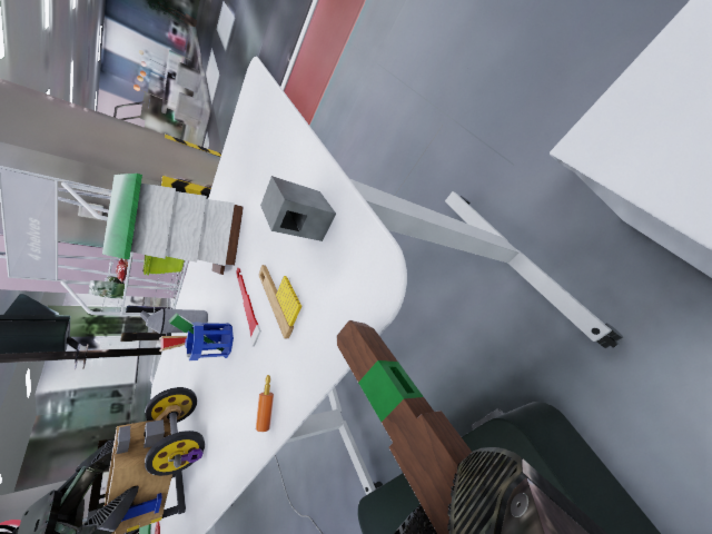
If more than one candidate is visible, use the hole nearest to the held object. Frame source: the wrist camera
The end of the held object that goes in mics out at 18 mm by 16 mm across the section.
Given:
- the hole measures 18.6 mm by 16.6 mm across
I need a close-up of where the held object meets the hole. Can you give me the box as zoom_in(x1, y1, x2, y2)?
zoom_in(220, 180, 520, 480)
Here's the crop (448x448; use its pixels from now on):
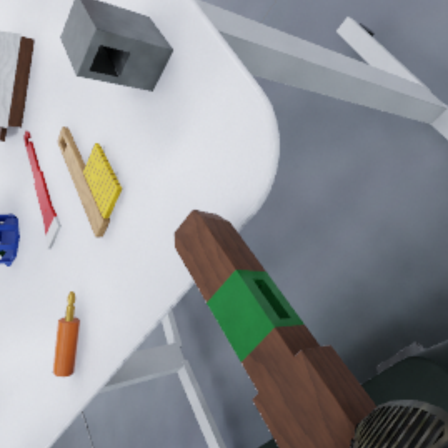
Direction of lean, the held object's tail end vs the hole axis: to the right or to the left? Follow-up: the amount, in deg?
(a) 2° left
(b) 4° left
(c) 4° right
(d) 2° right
c
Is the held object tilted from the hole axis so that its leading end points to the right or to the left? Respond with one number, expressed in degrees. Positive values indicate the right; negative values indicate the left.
-4
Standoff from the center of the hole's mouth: 116 mm
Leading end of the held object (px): [195, 223]
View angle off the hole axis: 36°
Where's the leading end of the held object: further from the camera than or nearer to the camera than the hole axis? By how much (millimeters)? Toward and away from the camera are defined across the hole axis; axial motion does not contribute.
0 mm
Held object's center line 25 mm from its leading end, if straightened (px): [225, 278]
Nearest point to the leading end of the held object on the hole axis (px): [196, 223]
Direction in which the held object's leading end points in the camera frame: [-0.48, -0.58, 0.66]
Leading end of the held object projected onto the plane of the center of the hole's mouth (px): [109, 61]
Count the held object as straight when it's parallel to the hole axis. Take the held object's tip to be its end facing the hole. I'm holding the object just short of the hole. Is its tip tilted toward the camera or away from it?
Away from the camera.
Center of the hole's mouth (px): [110, 61]
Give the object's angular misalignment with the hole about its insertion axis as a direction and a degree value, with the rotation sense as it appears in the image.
clockwise 12 deg
